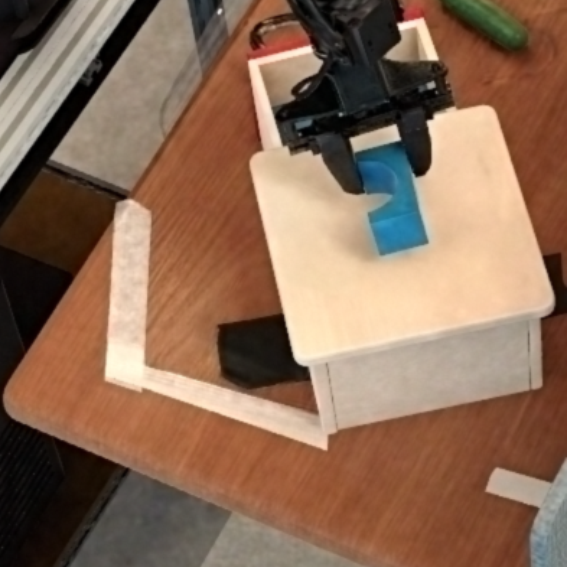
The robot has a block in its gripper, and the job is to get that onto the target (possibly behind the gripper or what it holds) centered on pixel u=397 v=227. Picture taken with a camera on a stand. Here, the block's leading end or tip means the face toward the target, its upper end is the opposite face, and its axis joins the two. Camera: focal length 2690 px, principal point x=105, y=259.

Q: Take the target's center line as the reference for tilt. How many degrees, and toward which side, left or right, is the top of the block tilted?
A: 8 degrees, left
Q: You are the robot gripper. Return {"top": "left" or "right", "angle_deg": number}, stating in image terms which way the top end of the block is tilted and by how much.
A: {"top": "left", "angle_deg": 8}
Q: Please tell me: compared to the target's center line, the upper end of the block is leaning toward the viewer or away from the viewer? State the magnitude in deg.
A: away, 8 degrees
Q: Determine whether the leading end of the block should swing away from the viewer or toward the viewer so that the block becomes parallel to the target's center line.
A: away
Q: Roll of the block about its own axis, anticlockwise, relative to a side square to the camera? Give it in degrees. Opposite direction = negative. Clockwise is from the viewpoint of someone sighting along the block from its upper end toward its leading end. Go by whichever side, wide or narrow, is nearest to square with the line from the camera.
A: -3
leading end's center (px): x=396, y=213
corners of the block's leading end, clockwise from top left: x=364, y=184, x=412, y=172, x=429, y=244, x=380, y=256
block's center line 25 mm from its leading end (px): x=387, y=184
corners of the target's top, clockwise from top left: x=247, y=153, x=494, y=100, x=556, y=305, x=295, y=360
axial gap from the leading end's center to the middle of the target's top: 15.1 mm
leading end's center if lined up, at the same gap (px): x=396, y=212
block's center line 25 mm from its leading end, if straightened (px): x=393, y=188
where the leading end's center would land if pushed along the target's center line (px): x=398, y=228
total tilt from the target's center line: 11 degrees
